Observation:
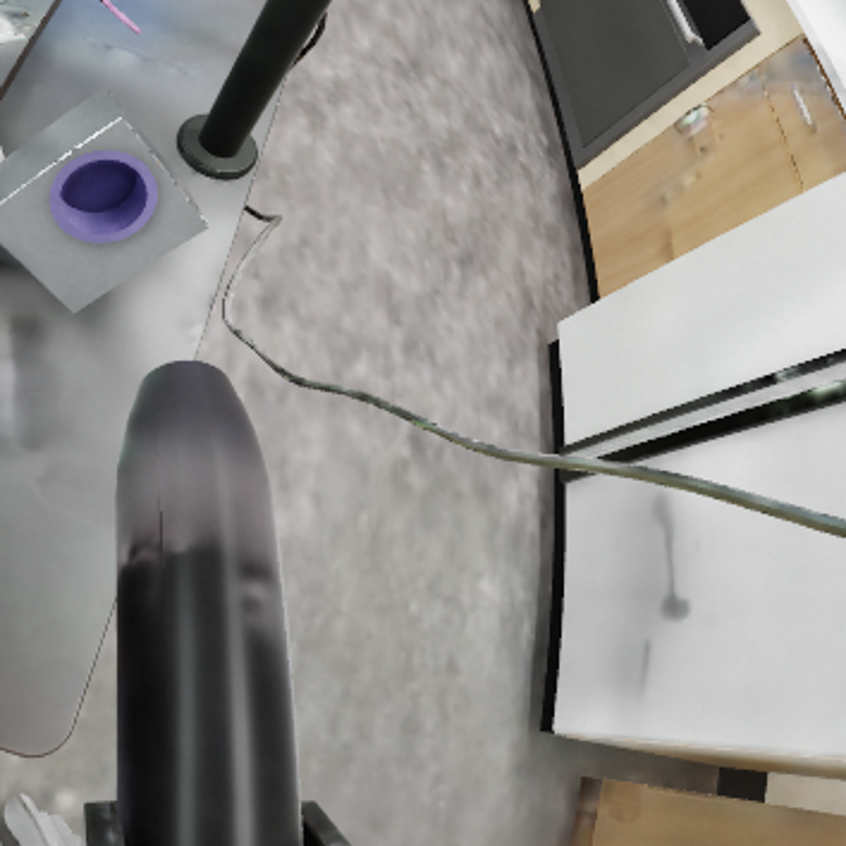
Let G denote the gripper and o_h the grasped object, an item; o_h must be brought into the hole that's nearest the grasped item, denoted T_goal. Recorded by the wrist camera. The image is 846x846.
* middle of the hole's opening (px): (103, 197)
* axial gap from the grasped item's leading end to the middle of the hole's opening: 15.25 cm
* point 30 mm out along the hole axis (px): (114, 227)

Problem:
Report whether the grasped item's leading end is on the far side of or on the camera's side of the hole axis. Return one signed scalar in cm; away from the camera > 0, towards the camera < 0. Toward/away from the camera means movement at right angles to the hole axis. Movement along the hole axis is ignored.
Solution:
-1.21

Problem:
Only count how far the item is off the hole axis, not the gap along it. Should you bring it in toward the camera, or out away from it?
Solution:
Out away from it

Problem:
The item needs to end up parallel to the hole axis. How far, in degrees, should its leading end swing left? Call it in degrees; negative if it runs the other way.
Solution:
10

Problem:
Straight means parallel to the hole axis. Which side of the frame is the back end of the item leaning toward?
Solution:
Left
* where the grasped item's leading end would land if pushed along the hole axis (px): (103, 172)
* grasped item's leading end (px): (184, 386)
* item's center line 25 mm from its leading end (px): (190, 461)

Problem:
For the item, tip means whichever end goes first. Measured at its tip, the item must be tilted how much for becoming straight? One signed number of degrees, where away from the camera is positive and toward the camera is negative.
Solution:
+8°

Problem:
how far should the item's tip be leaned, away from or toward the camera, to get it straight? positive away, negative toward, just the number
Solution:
+8°
